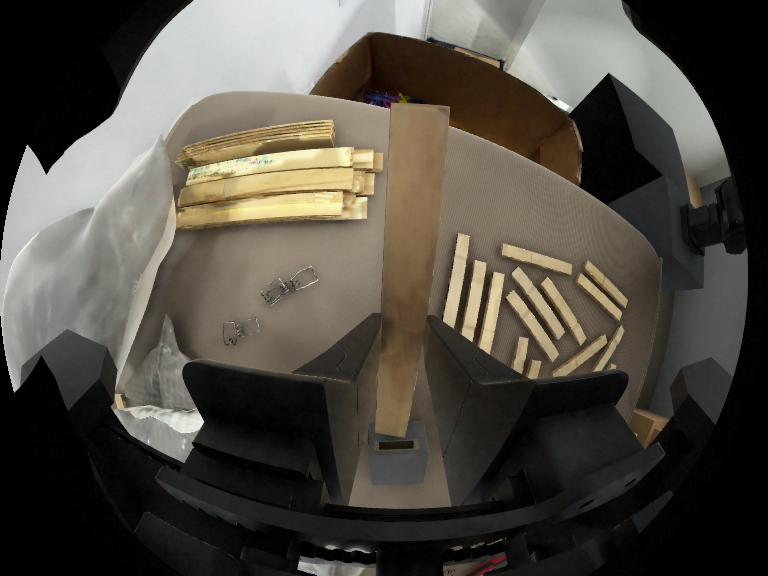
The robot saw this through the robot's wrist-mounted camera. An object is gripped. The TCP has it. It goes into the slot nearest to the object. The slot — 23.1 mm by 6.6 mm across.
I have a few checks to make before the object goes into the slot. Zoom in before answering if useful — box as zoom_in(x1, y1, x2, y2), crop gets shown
zoom_in(320, 320, 450, 450)
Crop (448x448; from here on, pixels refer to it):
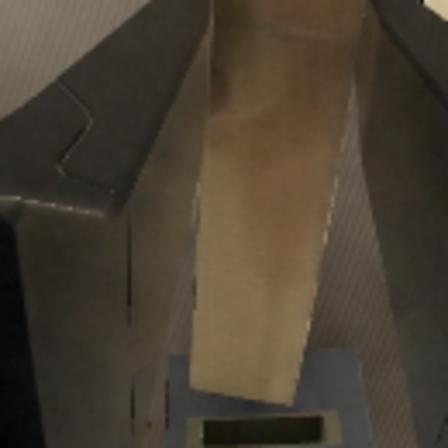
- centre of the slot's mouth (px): (263, 431)
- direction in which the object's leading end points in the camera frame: [-0.05, 0.88, 0.46]
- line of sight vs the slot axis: 33.9°
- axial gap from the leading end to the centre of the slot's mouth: 9.5 mm
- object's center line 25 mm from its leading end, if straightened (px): (240, 304)
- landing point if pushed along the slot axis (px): (242, 420)
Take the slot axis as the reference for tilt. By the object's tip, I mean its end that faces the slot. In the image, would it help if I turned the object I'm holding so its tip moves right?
Yes
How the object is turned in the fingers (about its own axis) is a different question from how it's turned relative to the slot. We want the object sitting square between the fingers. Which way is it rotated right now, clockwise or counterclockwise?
Right now it's rotated clockwise, by 9.4°.
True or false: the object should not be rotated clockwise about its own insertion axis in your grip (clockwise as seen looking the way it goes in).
True
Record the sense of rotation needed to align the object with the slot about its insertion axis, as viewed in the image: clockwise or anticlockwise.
anticlockwise
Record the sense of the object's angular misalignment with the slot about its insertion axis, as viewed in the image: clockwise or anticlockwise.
clockwise
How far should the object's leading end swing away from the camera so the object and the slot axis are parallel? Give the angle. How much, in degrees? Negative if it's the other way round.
-5.5
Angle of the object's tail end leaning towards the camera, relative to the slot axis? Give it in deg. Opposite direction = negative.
5.5
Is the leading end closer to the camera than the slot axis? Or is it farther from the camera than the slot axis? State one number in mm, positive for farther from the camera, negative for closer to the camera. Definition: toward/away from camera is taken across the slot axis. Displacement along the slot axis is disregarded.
2.8
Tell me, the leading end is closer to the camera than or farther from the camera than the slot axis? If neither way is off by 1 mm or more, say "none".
farther
